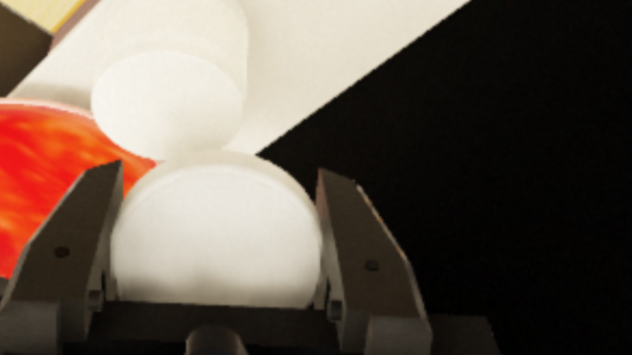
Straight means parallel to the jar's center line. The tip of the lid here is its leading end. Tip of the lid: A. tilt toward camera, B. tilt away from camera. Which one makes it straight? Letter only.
A

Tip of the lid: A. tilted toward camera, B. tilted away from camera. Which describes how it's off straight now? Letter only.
B

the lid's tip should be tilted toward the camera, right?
yes

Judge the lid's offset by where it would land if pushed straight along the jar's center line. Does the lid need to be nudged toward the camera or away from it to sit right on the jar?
Away from it

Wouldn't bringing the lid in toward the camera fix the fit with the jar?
No

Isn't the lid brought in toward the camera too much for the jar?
Yes

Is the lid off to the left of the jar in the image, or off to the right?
It's off to the right.
